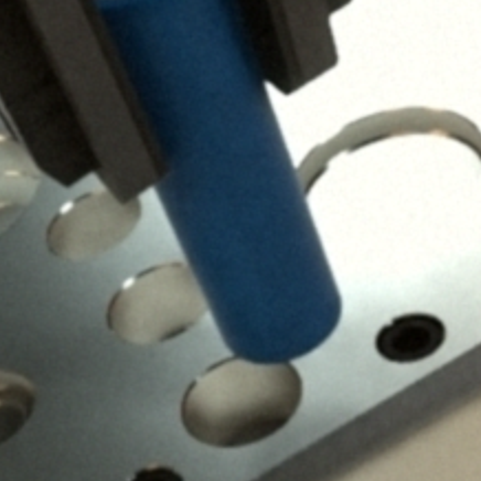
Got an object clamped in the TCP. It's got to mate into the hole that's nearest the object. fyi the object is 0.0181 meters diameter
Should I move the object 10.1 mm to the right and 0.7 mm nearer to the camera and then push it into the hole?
Not yet. That move goes the wrong way. Shift the object 10.1 mm to the left and 0.7 mm nearer to the camera. Then guide it straight in.
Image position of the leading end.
(282, 321)
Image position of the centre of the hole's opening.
(240, 399)
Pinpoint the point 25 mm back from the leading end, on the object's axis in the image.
(232, 198)
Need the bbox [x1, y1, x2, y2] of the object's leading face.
[223, 277, 344, 367]
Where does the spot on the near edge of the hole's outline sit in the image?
(256, 440)
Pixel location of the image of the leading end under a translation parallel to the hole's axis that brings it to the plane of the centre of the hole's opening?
(301, 371)
